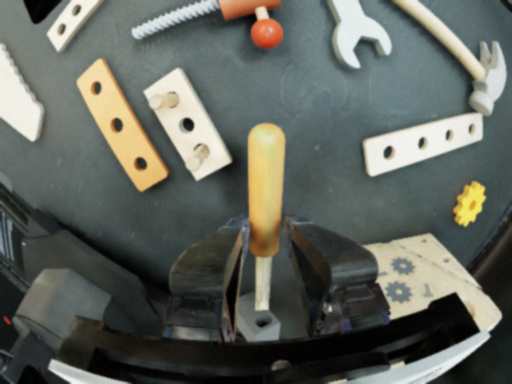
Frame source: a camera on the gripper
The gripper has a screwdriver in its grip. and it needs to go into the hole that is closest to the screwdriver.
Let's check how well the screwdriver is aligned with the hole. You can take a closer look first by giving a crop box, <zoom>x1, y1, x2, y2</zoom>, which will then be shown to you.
<zoom>230, 250, 330, 350</zoom>
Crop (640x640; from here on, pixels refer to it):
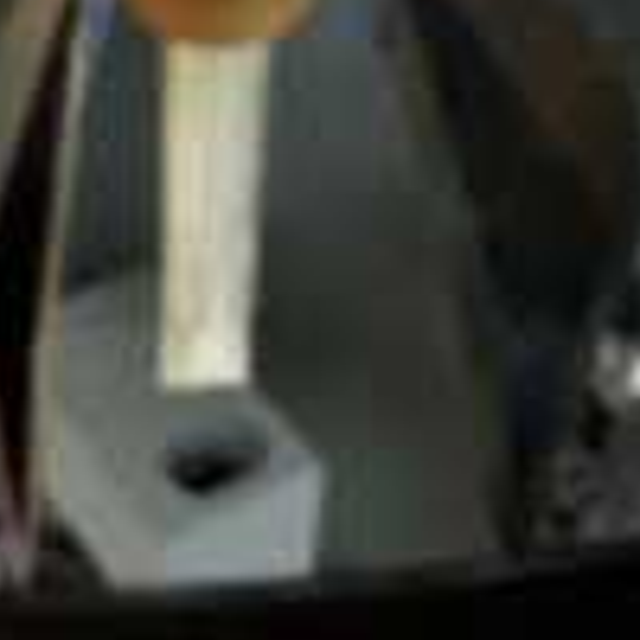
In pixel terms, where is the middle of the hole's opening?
(214, 455)
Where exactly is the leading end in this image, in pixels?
(204, 377)
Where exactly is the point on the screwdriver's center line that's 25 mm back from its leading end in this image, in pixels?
(208, 275)
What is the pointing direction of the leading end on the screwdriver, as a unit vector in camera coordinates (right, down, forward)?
[0.00, 0.88, 0.48]
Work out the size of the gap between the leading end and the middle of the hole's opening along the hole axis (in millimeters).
10.8
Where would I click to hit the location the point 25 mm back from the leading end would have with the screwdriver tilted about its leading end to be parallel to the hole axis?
(206, 263)
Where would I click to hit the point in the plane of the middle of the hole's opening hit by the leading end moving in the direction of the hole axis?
(203, 420)
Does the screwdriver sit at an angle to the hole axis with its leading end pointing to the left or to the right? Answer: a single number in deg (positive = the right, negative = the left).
-0.8
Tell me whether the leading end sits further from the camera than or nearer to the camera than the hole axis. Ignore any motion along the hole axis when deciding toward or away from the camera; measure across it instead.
Further
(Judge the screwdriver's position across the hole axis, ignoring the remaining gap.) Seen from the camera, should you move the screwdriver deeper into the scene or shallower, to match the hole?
Shallower
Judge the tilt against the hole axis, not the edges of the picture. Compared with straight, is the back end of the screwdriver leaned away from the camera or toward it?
Toward the camera
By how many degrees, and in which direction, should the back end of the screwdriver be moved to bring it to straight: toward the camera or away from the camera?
4.7°, away from the camera
